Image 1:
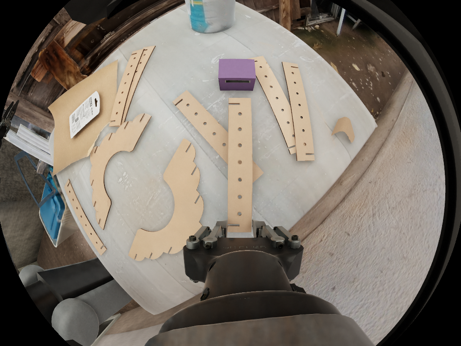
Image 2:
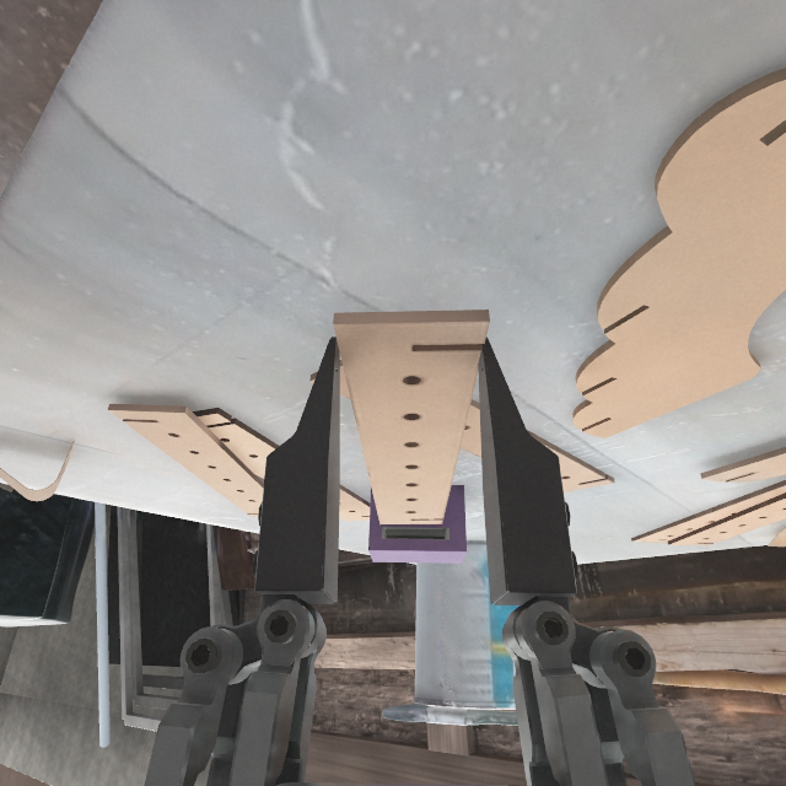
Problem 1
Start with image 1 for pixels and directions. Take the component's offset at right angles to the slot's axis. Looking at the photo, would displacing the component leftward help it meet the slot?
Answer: Yes
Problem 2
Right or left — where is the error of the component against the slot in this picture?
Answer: Right
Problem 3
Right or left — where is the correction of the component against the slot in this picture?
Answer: Left
